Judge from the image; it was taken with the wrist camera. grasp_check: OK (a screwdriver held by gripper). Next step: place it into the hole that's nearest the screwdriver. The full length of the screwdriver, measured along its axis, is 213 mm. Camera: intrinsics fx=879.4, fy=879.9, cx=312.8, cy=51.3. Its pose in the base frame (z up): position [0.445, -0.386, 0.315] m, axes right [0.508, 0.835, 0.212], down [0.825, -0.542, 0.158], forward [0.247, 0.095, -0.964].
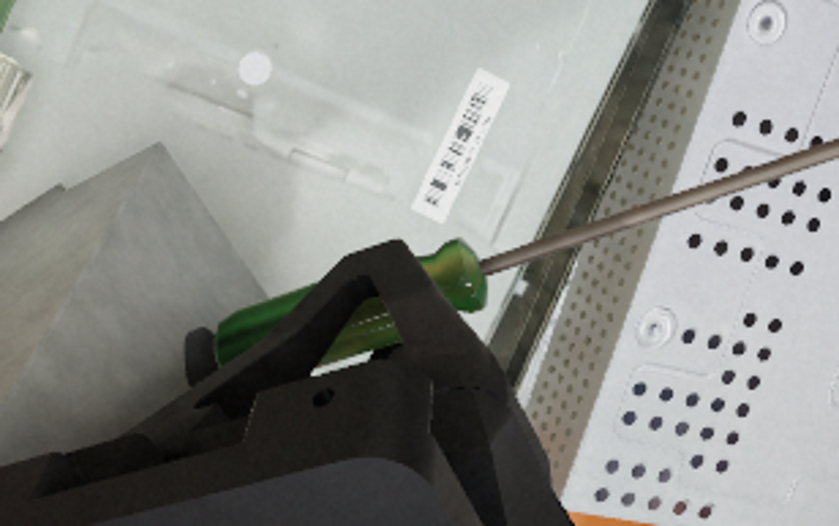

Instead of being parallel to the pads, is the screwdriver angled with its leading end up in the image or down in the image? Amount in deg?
1° up

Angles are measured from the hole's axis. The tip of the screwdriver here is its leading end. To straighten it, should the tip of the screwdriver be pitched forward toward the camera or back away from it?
The tip should be pitched back away from the camera.

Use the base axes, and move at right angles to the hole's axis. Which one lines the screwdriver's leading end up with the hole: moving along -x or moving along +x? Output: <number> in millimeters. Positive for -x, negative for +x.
0

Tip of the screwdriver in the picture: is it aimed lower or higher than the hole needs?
higher

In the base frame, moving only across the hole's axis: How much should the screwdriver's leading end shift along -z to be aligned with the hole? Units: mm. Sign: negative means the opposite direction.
-4

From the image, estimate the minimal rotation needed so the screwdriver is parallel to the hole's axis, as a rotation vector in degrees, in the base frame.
[1, -2, 5]

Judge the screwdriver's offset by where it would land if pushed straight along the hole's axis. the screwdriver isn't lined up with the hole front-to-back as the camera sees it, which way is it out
back, away from the camera

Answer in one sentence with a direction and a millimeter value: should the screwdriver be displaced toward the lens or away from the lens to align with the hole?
It should be displaced 3 mm toward the lens.

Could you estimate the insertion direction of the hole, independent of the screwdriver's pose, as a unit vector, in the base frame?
[0.00, -0.93, -0.36]

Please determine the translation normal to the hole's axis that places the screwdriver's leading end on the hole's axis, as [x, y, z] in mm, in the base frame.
[0.4, -1.5, 3.7]
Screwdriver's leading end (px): (222, 356)
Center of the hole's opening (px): (211, 373)
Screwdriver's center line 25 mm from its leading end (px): (320, 323)
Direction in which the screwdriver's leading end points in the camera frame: [-0.90, 0.38, 0.23]
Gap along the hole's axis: 2 mm
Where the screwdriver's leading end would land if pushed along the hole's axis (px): (214, 359)
